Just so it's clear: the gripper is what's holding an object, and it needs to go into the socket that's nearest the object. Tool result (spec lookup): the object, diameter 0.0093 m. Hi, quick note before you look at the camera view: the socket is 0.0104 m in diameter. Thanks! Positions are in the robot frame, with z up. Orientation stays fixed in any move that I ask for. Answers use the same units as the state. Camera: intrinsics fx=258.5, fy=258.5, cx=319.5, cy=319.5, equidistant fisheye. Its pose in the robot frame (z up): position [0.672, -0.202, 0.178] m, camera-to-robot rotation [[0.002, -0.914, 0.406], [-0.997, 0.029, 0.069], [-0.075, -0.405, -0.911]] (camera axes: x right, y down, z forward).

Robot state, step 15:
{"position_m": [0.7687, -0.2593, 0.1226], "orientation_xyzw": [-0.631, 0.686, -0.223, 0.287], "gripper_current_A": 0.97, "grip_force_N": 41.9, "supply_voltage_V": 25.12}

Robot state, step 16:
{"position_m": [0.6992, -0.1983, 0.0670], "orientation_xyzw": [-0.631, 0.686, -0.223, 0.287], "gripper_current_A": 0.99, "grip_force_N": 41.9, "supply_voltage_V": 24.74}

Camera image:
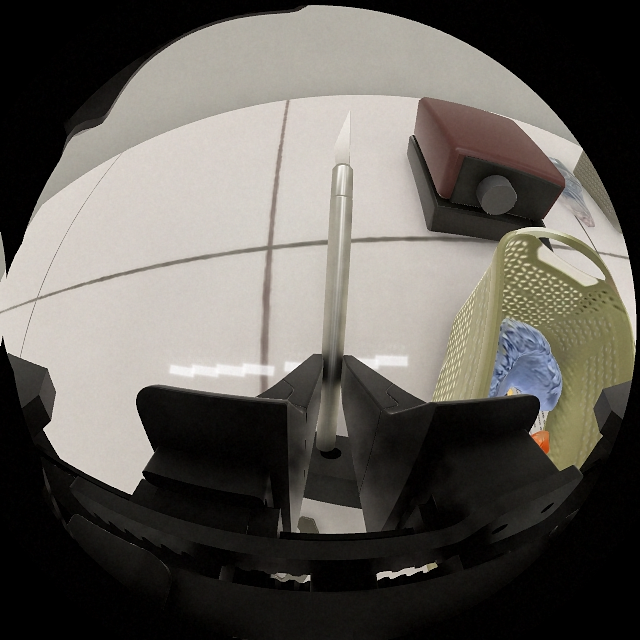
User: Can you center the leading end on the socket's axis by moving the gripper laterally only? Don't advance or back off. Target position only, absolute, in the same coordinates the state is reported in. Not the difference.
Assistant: [0.6976, -0.2012, 0.0691]

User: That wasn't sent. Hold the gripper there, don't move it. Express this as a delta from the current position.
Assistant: [0.0000, 0.0000, 0.0000]
